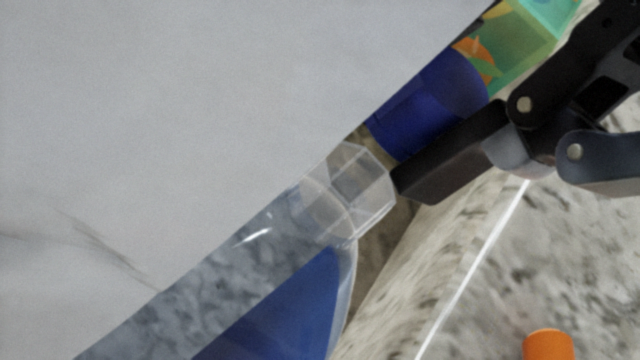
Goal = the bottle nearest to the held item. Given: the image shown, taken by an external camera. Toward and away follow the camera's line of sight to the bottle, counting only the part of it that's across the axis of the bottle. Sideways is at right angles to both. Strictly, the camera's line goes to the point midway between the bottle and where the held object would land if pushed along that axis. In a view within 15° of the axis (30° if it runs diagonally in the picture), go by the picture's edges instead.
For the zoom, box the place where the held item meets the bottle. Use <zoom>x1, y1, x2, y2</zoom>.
<zoom>230, 30, 510, 310</zoom>
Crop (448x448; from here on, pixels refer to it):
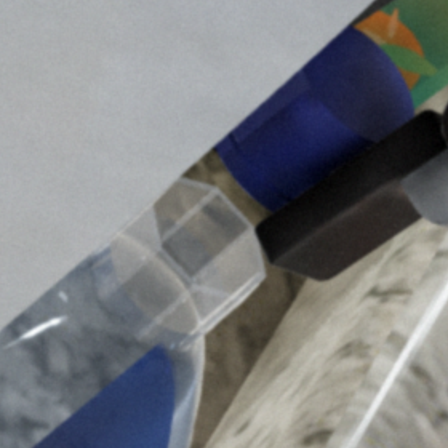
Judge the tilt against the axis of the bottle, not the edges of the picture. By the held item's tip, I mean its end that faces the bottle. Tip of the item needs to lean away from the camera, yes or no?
Yes
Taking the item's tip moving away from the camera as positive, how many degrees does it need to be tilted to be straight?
2°
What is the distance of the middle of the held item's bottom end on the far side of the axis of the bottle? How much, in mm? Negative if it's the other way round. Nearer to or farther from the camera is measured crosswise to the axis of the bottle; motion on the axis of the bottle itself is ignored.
-4.0
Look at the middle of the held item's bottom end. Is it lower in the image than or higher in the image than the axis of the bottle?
higher
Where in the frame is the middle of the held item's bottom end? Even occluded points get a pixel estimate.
(275, 151)
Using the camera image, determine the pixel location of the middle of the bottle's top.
(206, 238)
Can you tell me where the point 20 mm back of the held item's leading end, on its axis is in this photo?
(350, 85)
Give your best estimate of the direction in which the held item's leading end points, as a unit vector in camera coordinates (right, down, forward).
[-0.61, 0.53, 0.59]
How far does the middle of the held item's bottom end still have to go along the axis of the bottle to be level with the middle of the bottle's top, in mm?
26.5 mm
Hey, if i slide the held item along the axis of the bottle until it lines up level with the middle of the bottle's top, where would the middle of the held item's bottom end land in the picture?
(183, 233)
